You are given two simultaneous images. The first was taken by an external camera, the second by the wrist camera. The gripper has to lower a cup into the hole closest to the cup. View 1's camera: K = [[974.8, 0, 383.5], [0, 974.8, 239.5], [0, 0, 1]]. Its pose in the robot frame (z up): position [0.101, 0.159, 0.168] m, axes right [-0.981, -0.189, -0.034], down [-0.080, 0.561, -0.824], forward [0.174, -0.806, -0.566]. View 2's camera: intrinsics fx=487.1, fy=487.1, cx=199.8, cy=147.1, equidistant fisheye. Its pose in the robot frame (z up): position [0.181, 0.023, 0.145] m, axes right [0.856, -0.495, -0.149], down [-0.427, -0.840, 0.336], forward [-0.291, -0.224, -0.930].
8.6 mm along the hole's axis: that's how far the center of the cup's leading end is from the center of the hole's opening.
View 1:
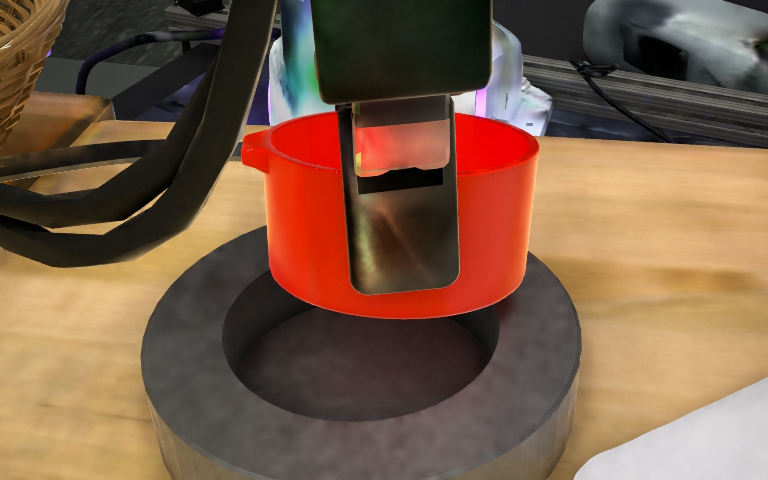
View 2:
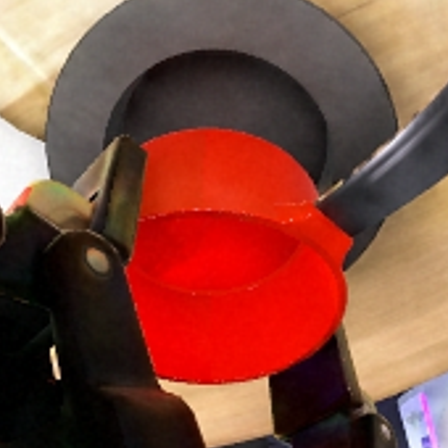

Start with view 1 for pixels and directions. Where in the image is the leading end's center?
(397, 268)

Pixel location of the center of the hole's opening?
(360, 322)

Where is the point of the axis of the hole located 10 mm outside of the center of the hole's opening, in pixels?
(358, 288)

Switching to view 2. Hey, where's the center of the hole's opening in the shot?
(215, 167)

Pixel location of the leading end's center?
(208, 222)

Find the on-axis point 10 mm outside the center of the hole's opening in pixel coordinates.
(210, 181)

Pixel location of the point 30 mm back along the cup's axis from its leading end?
(207, 311)

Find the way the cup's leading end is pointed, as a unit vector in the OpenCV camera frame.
[0.02, -0.54, 0.84]

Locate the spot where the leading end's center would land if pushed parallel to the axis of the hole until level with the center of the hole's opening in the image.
(212, 207)

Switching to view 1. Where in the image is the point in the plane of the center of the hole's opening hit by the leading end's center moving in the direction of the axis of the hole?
(397, 297)

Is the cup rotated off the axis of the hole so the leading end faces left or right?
Left

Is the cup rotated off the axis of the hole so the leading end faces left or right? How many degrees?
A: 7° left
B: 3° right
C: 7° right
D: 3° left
D

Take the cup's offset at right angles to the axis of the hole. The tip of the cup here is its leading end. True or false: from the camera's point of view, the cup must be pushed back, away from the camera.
False

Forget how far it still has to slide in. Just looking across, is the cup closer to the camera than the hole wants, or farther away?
farther away

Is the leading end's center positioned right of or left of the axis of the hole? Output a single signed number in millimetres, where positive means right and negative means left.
9

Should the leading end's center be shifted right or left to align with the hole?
Left

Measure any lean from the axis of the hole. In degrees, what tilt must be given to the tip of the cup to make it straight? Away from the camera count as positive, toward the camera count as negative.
+14°

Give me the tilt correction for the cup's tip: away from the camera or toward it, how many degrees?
Away from the camera, 14°

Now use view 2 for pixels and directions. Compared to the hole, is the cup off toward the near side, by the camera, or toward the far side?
Toward the far side, 12 mm.

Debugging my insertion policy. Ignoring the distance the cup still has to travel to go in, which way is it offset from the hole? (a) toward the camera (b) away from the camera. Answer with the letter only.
b
